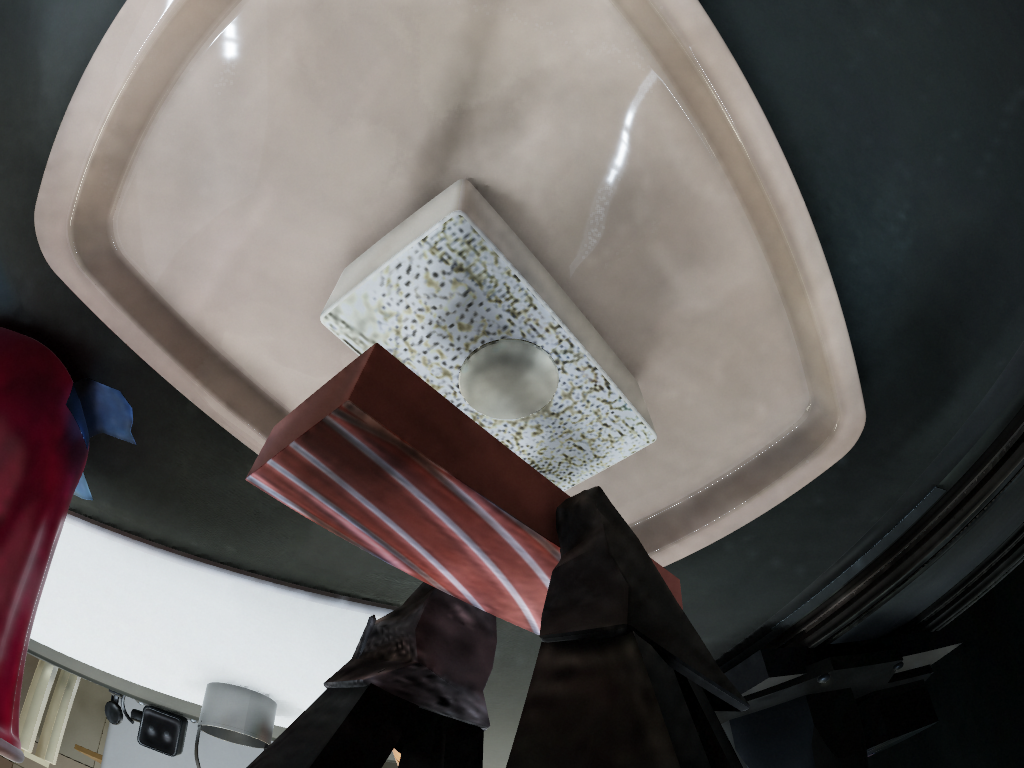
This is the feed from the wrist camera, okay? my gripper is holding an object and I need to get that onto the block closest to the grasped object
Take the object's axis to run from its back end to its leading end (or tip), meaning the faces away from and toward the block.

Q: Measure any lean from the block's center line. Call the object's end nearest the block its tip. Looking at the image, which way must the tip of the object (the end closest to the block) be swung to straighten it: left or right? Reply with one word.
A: left
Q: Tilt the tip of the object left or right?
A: Left
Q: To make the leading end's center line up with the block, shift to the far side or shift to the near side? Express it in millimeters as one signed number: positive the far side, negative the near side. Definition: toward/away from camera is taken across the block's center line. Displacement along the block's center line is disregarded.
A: -2
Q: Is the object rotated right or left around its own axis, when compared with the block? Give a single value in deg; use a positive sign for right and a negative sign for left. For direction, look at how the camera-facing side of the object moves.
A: -3
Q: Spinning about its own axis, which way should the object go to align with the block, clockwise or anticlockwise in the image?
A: It should go clockwise.
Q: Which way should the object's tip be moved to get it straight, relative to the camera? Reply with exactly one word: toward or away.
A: away
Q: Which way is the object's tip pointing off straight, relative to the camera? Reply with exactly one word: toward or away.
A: toward
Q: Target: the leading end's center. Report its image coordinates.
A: x=511, y=522
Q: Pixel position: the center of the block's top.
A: x=505, y=389
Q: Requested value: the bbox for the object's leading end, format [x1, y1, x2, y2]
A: [273, 339, 680, 610]
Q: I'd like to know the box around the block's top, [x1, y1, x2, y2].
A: [316, 202, 660, 508]
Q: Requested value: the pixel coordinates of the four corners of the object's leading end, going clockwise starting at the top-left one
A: x=273, y=425, x=375, y=339, x=680, y=578, x=581, y=610
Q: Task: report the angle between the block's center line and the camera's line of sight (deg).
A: 39 degrees
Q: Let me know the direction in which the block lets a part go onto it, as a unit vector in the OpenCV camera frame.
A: [-0.04, -0.61, 0.79]
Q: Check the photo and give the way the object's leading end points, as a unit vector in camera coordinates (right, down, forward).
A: [0.04, -0.68, 0.73]
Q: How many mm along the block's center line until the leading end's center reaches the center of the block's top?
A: 32 mm
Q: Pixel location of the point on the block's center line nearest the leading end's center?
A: x=513, y=513
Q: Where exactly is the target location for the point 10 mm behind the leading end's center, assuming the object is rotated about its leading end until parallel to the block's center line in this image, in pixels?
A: x=514, y=574
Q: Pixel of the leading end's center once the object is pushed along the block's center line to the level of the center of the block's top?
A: x=504, y=398
